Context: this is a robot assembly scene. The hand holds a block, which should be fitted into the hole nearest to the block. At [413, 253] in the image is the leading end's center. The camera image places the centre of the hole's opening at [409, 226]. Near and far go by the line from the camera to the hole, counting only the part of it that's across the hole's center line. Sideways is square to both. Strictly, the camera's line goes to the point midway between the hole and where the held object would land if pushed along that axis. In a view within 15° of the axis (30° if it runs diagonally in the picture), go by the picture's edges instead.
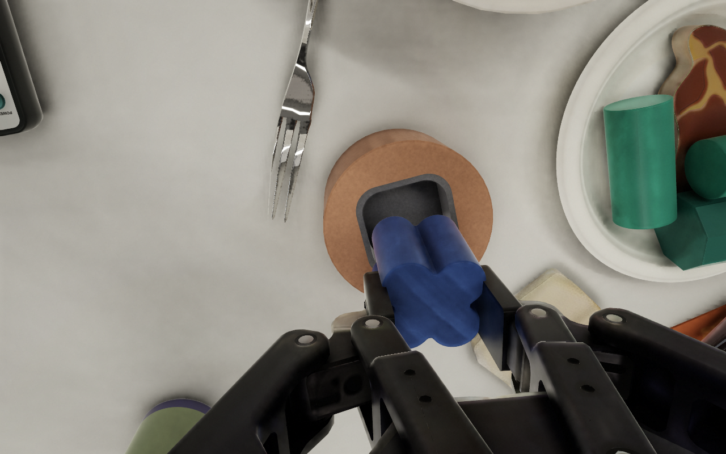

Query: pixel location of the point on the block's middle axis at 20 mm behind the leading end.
[422, 278]
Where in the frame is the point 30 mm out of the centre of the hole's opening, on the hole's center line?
[422, 252]
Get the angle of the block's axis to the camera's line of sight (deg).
31
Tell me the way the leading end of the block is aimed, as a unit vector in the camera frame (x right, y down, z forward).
[-0.08, -0.43, 0.90]
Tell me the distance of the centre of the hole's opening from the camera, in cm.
20.1 cm
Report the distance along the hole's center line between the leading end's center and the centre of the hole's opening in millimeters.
10.6 mm
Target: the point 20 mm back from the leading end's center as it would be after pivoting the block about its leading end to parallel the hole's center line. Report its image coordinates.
[422, 273]
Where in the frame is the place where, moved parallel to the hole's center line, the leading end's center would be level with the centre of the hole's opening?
[409, 244]
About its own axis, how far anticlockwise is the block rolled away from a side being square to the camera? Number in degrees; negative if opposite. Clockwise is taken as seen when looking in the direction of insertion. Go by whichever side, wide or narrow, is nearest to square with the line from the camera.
-20
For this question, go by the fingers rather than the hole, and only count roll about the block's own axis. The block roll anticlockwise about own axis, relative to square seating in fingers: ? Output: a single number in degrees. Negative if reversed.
-2
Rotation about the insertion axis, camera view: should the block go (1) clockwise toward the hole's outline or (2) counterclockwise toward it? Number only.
2
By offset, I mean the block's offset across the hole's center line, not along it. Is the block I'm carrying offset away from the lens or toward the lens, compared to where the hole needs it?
It's offset away from the lens.
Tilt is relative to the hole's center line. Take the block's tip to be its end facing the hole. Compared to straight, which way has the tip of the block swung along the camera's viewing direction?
Toward the camera
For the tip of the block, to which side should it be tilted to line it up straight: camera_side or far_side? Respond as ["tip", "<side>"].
["tip", "far_side"]
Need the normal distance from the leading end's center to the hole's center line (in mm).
8.5
